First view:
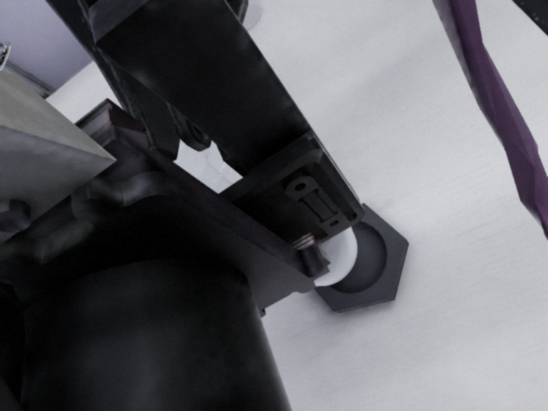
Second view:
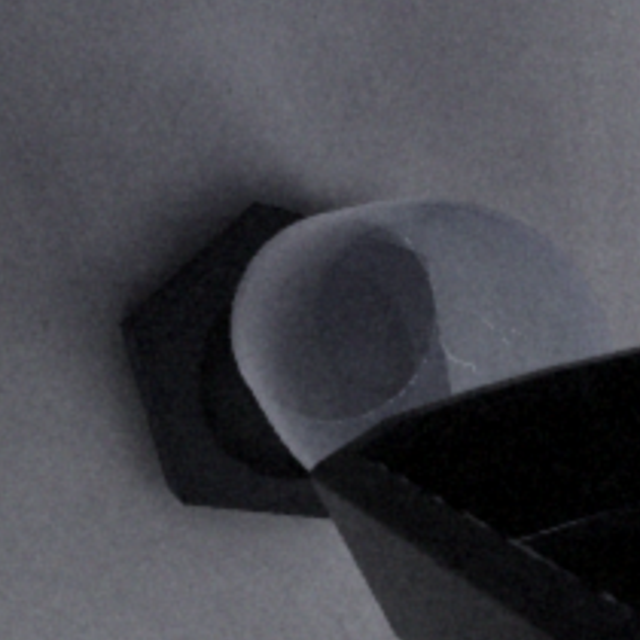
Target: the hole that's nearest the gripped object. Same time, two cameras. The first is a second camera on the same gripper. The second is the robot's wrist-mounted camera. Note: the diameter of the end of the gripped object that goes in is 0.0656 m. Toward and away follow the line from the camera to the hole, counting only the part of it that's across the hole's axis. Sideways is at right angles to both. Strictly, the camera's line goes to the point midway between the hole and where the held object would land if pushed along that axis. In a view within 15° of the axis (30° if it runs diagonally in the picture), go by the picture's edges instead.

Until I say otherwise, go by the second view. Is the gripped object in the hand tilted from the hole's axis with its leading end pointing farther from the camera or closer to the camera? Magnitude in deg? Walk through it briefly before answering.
If it were straight, the gripped object would be seen about 26° from end-on
It's seen about 26° from end-on
Its tail end leans 26 - 26 = 0°
Answer: 0°
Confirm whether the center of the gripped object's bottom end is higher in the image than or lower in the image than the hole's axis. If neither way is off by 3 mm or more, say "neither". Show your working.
Leading end at (341, 320), hole at (313, 372)
Gap along the axis ≈ 16.4 mm
Pushed straight in, it lands at (318, 311)
Its miss has a component of 58.1 px up in the image
Scale that way ≈ 3.36 px/mm
Offset = 58.1 / 3.36 = 17.3 mm
Answer: higher
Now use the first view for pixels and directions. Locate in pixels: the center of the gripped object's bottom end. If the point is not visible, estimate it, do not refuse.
(323, 250)
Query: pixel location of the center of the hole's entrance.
(349, 255)
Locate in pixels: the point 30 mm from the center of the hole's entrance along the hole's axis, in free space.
(338, 247)
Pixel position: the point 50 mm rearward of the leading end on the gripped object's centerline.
(300, 236)
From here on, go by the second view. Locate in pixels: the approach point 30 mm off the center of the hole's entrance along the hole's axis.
(356, 395)
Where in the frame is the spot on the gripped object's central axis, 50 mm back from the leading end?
(426, 356)
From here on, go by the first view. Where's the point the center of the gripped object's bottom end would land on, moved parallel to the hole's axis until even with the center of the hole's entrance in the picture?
(329, 254)
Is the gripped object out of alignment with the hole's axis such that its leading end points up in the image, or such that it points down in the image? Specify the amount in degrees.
0°
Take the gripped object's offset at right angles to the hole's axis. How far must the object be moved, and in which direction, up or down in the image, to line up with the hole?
2.8 mm down
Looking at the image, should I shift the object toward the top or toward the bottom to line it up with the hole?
Shift it toward the bottom of the image.
